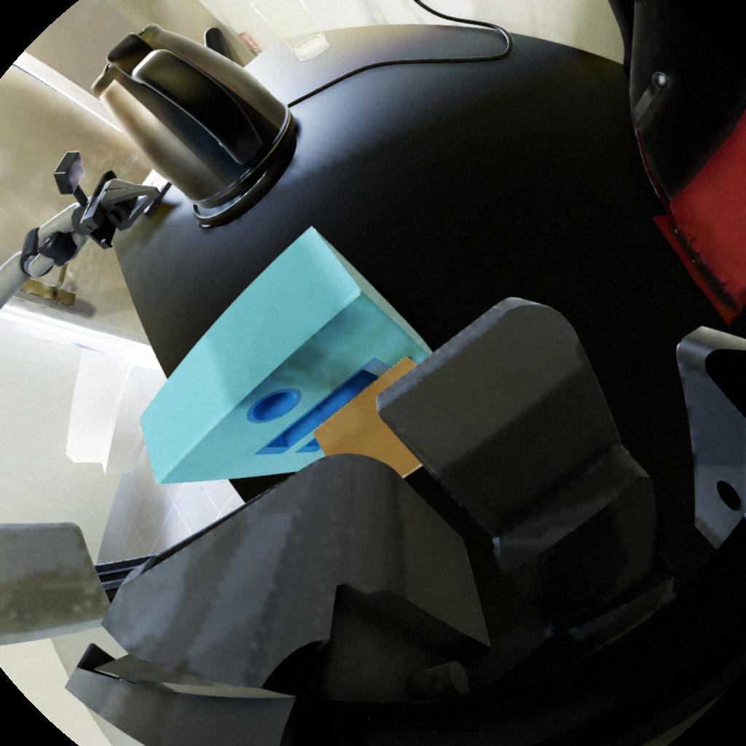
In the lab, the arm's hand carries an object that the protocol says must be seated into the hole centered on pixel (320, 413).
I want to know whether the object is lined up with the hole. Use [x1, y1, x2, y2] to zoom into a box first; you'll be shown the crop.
[180, 270, 510, 600]
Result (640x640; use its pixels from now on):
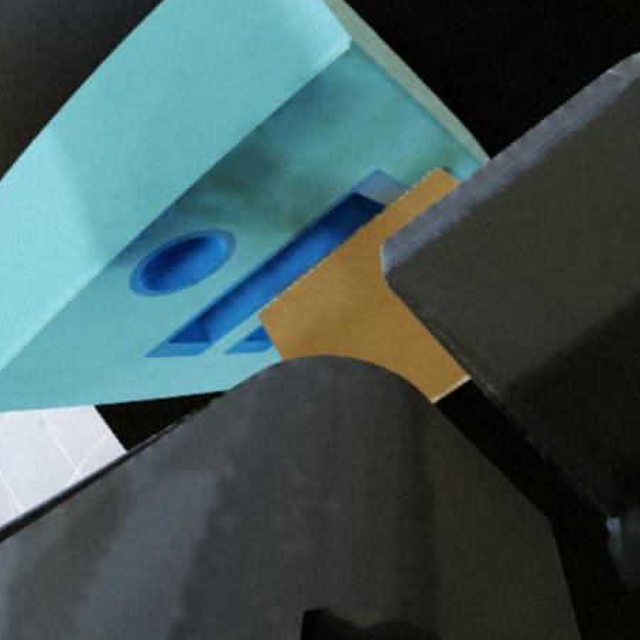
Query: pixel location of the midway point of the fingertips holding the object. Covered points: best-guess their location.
[387, 324]
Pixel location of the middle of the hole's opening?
[273, 276]
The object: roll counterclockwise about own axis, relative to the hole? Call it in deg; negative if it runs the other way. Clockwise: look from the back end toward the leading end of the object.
1.8
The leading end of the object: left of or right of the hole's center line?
Right
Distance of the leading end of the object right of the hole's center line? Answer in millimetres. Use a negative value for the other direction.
17.1
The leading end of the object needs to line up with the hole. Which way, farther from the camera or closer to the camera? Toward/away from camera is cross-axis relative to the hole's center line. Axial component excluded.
Closer
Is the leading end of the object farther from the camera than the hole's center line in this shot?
Yes
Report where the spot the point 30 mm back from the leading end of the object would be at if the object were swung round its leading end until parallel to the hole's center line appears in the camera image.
[435, 374]
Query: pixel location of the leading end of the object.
[355, 247]
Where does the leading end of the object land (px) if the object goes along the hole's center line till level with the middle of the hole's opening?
[349, 237]
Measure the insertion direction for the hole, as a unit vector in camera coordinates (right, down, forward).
[-0.51, -0.78, 0.37]
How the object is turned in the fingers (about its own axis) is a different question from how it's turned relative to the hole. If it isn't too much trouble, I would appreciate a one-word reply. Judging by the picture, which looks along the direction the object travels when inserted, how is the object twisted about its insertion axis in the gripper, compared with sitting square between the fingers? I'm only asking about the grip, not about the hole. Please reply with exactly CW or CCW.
CCW
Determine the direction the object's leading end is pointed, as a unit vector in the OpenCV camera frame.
[-0.52, -0.77, 0.37]
